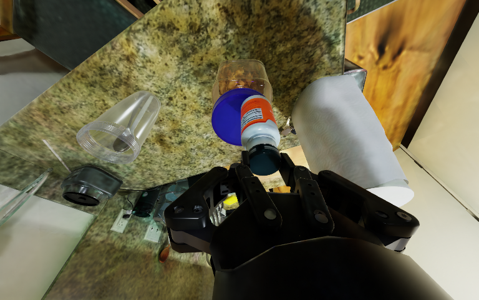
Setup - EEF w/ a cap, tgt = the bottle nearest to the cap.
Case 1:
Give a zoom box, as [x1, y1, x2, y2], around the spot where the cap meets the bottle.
[210, 90, 310, 190]
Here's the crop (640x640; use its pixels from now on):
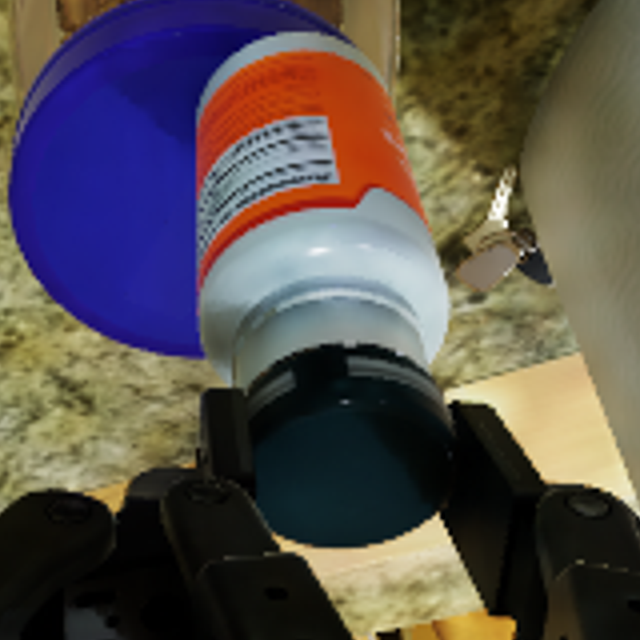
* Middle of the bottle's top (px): [336, 413]
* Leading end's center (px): [339, 426]
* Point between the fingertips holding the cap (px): [339, 440]
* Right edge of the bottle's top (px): [437, 399]
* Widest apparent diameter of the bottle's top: 200 px
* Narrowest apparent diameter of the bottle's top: 130 px
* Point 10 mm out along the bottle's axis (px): [342, 455]
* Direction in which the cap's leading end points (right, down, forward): [0.01, -0.66, 0.75]
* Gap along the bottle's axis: 3 mm
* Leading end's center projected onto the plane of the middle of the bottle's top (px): [338, 415]
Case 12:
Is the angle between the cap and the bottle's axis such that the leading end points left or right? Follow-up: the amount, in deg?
0 degrees
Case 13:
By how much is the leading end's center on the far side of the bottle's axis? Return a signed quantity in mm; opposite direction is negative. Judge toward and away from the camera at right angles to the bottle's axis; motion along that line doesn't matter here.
1
